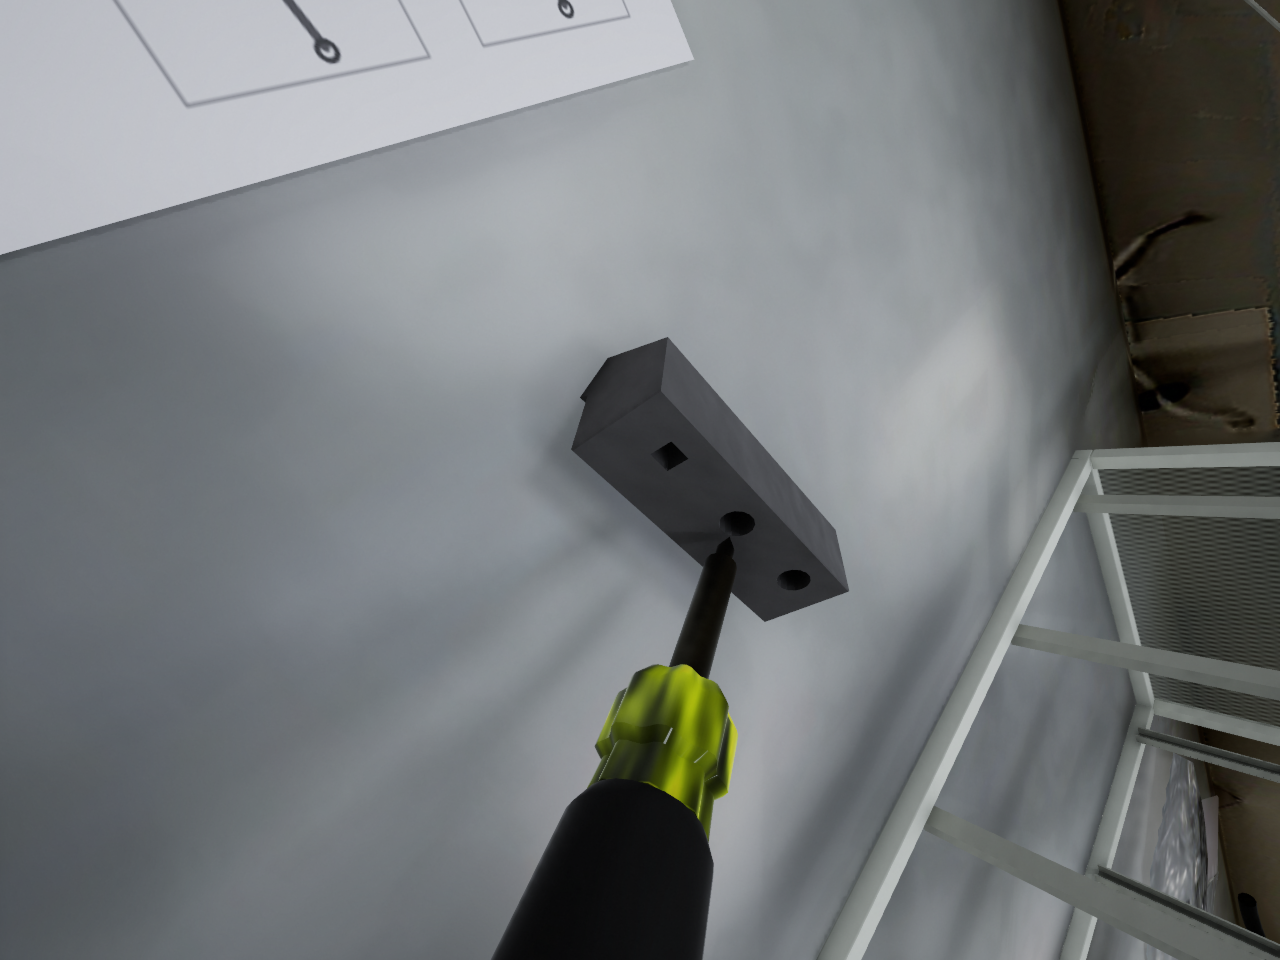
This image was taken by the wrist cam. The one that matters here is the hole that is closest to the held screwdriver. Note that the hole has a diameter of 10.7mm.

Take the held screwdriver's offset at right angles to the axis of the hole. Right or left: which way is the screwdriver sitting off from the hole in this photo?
left
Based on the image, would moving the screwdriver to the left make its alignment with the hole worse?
Yes
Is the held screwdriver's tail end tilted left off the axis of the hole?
yes
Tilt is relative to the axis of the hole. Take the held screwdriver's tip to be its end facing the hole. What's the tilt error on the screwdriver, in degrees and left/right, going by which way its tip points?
10.3° right
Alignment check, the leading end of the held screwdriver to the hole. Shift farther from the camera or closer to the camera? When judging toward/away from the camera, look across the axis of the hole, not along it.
closer
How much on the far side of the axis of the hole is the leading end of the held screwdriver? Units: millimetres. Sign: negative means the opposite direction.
4.9
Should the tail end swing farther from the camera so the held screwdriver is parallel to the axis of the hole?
yes
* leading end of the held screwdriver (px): (729, 536)
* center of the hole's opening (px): (736, 523)
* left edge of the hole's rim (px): (718, 524)
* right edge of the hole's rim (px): (755, 523)
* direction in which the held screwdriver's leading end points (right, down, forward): [0.30, -0.47, 0.83]
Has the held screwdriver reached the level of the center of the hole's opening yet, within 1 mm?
yes
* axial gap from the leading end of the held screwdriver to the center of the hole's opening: 0.5 mm
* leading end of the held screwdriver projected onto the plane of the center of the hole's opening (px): (729, 535)
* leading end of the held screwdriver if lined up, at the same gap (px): (736, 525)
